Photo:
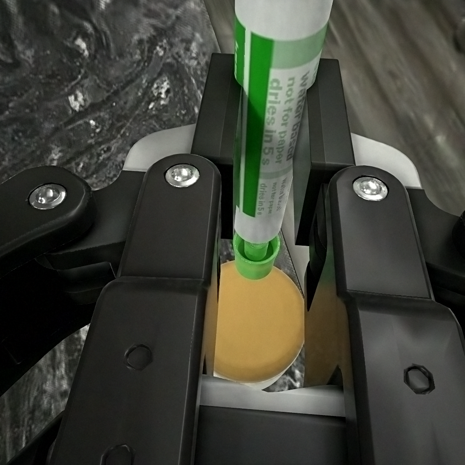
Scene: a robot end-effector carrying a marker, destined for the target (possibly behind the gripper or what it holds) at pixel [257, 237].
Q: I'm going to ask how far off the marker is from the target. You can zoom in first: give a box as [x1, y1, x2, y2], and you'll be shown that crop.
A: [200, 170, 310, 280]
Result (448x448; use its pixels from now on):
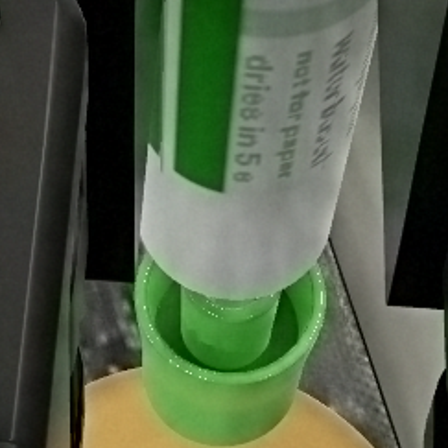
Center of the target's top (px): [232, 274]
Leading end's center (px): [233, 215]
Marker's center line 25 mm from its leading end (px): [251, 56]
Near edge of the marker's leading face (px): [223, 302]
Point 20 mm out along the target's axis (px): [243, 179]
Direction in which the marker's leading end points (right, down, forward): [0.00, 0.45, 0.89]
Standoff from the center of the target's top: 13 mm
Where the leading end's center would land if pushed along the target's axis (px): [227, 274]
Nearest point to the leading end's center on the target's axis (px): [239, 214]

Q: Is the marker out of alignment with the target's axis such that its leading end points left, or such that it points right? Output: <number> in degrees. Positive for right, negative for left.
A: 0

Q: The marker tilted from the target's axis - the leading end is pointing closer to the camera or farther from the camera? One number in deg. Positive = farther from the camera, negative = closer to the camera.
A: -3

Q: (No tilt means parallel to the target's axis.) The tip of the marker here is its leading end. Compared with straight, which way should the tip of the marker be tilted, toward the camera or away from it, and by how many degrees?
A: Away from the camera, 3°
